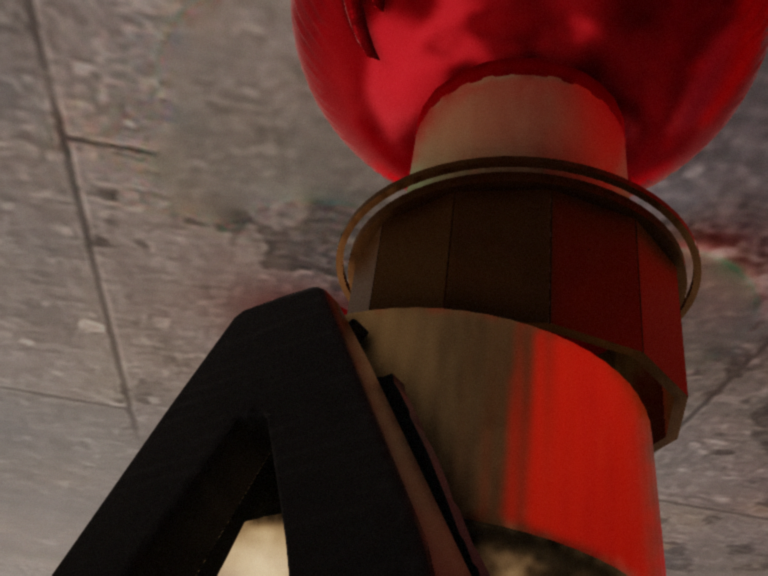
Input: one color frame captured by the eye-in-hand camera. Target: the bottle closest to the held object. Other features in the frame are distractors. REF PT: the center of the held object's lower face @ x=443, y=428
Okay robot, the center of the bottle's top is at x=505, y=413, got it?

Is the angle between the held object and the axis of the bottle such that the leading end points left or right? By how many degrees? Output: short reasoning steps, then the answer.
Leading end at x=443, y=428
10 mm back along its center line: x=434, y=506
If it were straight, that would be at x=435, y=509
The difference has a component of 0.9 px left
At about 8.91 px/mm, that's 0.9 / 8.91 = 0.1 mm
Its back end leans asin(0.1 / 10) = 1° that way, so its leading end points right
=> 1° right

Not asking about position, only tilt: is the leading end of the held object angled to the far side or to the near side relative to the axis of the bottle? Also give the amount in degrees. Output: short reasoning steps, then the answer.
Leading end at x=443, y=428
10 mm back along its center line: x=434, y=506
If it were straight, that would be at x=435, y=509
The difference has a component of 2.7 px to the near side
At about 3.12 px/mm, that's 2.7 / 3.12 = 0.9 mm
Its back end leans asin(0.9 / 10) = 5° that way, so its leading end points to the far side
=> 5° to the far side

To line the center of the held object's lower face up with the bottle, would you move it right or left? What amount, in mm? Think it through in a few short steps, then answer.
Leading end at x=443, y=428, bottle at x=505, y=413
Gap along the axis ≈ 3.2 mm
Pushed straight on, it lands at x=445, y=404
Its miss has a component of 60.5 px left
Scale that way ≈ 8.29 px/mm
Offset = 60.5 / 8.29 = 7.3 mm
=> 7.3 mm right

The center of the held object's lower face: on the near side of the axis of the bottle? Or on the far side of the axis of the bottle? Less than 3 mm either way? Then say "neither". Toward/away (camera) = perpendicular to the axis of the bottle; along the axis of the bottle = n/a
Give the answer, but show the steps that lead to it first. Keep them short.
Leading end at x=443, y=428, bottle at x=505, y=413
Gap along the axis ≈ 3.2 mm
Pushed straight on, it lands at x=445, y=404
Its miss has a component of 3.2 px to the near side
Scale that way ≈ 3.69 px/mm
Offset = 3.2 / 3.69 = 0.9 mm
=> neither

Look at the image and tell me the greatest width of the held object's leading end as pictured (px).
404

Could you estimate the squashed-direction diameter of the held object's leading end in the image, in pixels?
207

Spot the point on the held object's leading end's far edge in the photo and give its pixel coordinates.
x=441, y=513

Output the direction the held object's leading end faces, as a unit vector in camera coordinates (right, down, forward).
[0.14, -0.77, 0.62]

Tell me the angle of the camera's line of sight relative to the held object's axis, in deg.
60

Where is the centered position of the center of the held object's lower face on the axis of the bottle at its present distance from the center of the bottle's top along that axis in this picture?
x=504, y=437
